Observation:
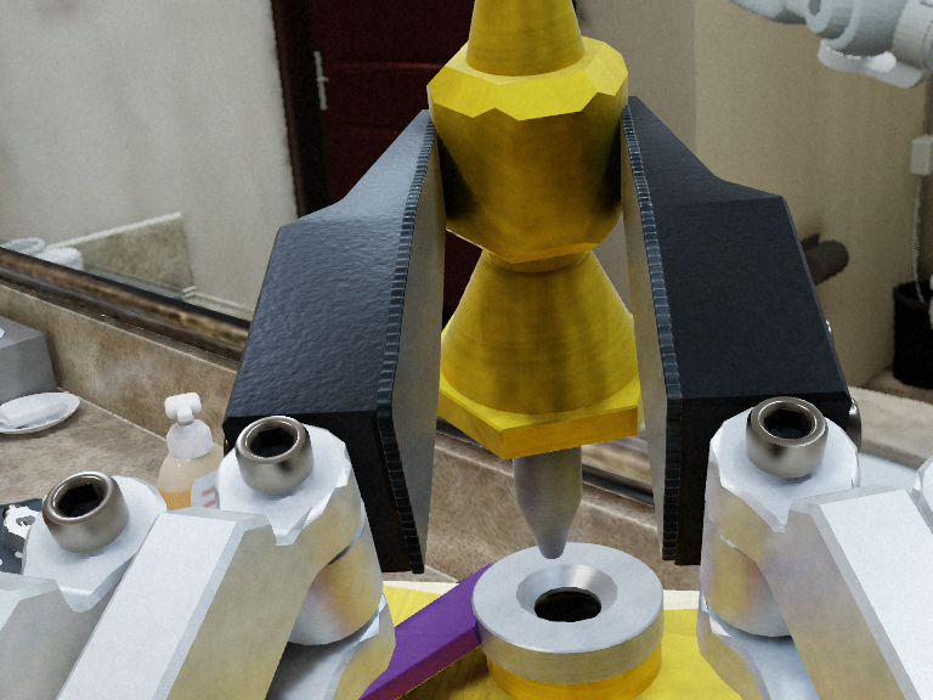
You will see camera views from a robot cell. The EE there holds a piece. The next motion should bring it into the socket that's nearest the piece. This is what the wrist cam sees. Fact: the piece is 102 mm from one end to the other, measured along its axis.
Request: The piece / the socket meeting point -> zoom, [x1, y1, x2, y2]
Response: [330, 360, 670, 700]
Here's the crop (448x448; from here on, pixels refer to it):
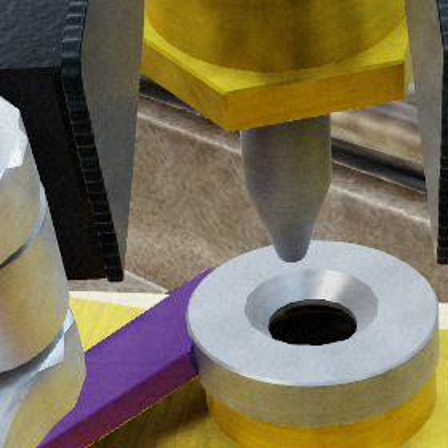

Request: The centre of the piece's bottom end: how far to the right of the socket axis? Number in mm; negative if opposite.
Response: -1.9

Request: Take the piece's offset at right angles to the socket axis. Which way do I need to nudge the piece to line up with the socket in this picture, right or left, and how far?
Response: Right, 1.9 mm

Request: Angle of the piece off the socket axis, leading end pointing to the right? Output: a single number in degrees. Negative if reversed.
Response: 0

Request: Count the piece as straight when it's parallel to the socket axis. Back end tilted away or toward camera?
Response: toward

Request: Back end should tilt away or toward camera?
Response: away

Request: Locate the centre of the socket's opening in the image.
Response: (311, 305)

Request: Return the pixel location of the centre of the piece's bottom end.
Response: (291, 251)

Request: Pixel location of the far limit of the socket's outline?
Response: (308, 272)

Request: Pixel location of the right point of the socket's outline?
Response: (373, 303)

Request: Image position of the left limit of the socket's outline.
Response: (249, 308)

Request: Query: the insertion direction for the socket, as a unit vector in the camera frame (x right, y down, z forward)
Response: [0.08, 0.93, 0.36]

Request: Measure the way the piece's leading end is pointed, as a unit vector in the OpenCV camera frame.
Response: [0.08, 0.81, 0.57]

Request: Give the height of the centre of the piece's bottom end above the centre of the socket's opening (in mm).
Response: 7.5

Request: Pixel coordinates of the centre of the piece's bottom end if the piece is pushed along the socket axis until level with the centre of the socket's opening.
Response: (295, 305)

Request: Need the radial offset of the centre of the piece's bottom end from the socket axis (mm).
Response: 1.9
